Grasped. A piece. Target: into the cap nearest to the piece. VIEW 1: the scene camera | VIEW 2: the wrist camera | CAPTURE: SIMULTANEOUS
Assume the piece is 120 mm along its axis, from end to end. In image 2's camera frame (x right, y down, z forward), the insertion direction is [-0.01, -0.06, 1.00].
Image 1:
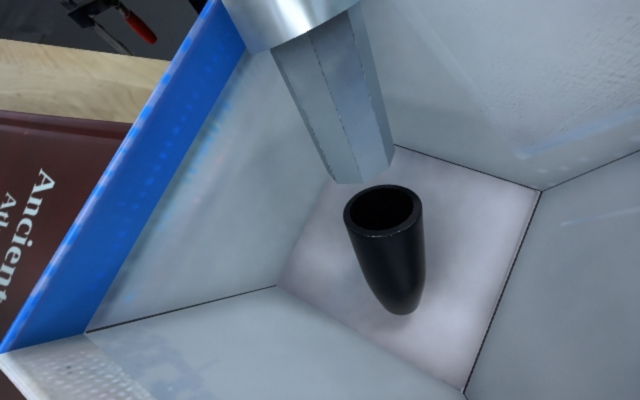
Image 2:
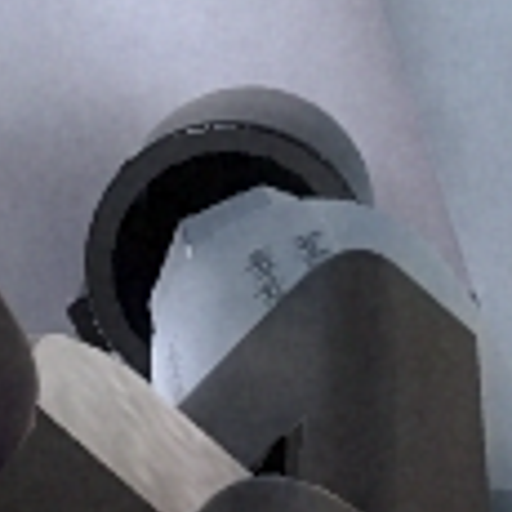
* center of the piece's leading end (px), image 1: (360, 161)
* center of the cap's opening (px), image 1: (380, 207)
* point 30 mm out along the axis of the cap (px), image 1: (358, 104)
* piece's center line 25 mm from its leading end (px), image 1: (319, 49)
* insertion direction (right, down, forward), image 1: [0.30, 0.76, 0.58]
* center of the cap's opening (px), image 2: (228, 266)
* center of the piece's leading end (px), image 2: (264, 298)
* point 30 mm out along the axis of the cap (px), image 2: (200, 334)
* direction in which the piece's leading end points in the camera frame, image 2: [-0.13, -0.07, 0.99]
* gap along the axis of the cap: 17.8 mm
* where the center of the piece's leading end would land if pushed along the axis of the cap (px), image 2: (276, 260)
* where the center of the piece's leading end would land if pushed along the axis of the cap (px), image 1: (373, 215)
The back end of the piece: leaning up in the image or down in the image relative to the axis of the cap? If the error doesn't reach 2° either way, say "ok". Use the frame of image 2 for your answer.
ok
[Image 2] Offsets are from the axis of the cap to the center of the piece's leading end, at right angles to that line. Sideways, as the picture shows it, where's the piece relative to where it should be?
Too far right
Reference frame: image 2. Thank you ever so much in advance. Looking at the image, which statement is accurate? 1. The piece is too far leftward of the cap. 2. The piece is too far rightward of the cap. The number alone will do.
2
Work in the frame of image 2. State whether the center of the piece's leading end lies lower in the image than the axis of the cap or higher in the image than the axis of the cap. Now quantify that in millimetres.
higher, 0.5 mm
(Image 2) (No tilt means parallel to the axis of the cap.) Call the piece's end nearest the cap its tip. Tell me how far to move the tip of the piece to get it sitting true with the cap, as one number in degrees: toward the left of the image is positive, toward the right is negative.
-7°
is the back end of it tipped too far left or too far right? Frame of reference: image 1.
left
